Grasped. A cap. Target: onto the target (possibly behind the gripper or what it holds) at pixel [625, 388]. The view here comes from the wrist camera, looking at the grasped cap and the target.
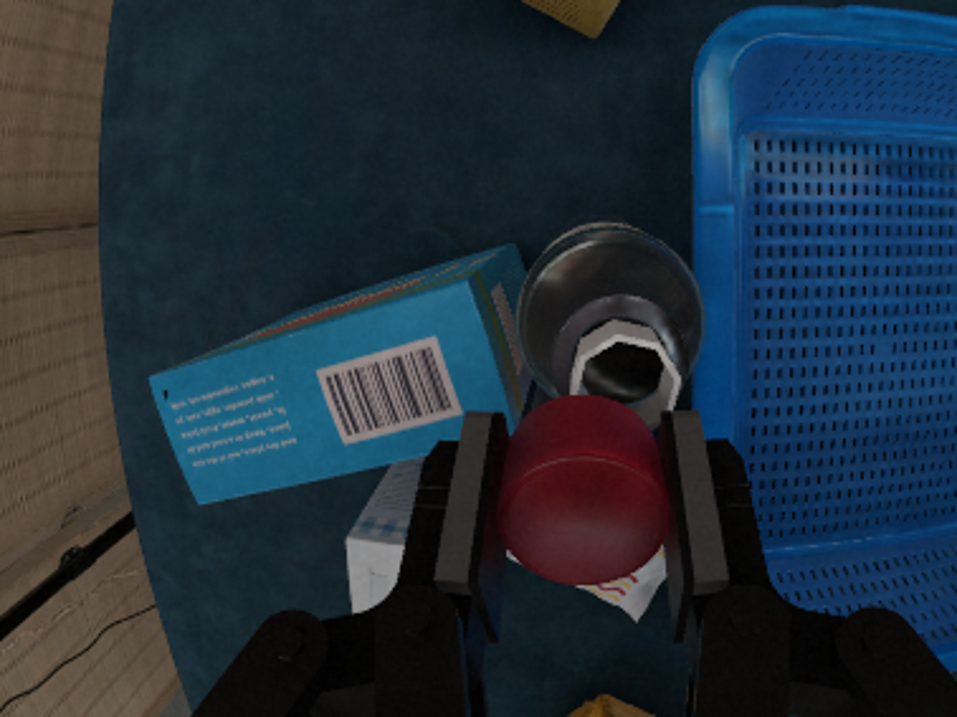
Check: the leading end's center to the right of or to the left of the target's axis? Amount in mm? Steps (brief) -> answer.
Leading end at (582, 461), target at (625, 388)
Gap along the axis ≈ 17.5 mm
Pushed straight on, it lands at (582, 431)
Its miss has a component of 47.9 px left
Scale that way ≈ 4.61 px/mm
Offset = 47.9 / 4.61 = 10.4 mm
Answer: 10.4 mm left

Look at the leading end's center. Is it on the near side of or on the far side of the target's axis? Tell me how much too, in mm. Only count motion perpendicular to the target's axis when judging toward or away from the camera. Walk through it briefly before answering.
Leading end at (582, 461), target at (625, 388)
Gap along the axis ≈ 17.5 mm
Pushed straight on, it lands at (582, 431)
Its miss has a component of 37.7 px to the far side
Scale that way ≈ 4.35 px/mm
Offset = 37.7 / 4.35 = 8.7 mm
Answer: 8.7 mm to the far side

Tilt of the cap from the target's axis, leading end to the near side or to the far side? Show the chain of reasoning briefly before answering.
If it were straight, the cap would be seen about 23° from end-on
It's seen about 32° from end-on
Its rear end leans 32 - 23 = 9° to the far side, so its leading end points to the near side
Answer: near side
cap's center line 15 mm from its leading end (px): (583, 506)
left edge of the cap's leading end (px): (508, 468)
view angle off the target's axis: 17°
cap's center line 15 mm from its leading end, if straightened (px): (583, 494)
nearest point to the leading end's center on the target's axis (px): (631, 414)
